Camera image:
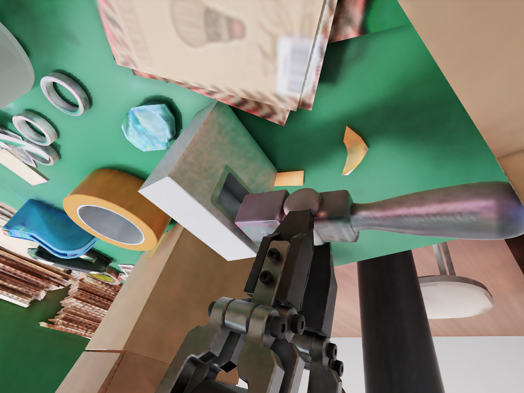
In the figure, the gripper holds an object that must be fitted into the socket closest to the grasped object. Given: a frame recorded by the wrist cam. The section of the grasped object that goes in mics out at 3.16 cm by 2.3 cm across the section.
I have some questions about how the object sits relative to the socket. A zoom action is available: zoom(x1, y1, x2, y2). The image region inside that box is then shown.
zoom(170, 40, 480, 350)
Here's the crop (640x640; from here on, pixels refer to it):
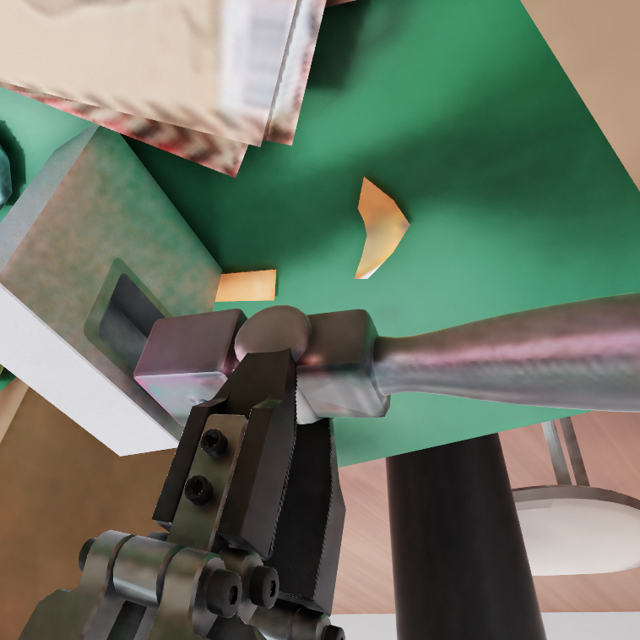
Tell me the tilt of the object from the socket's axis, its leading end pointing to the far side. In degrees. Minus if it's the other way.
2
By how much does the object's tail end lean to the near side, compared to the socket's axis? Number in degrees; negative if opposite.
2
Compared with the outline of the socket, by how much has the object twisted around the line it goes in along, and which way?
Anticlockwise, 2°.
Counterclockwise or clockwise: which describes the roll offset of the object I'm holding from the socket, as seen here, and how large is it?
Counterclockwise, 2°.
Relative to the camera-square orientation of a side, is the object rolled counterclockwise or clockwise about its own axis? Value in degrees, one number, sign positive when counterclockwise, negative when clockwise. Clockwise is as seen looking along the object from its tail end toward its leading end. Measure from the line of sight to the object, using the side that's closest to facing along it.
-36
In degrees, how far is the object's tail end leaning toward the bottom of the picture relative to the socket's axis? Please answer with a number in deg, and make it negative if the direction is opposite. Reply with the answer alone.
9
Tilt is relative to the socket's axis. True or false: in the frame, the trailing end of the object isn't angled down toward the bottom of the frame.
False
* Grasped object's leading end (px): (168, 374)
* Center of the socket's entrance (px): (145, 336)
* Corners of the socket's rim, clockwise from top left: (122, 270), (184, 338), (167, 402), (95, 333)
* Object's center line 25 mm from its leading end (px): (235, 370)
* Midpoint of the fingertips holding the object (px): (301, 348)
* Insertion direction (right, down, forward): [-0.81, 0.26, 0.53]
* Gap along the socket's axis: 6 mm
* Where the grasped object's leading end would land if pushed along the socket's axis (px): (155, 377)
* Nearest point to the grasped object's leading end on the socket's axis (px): (157, 332)
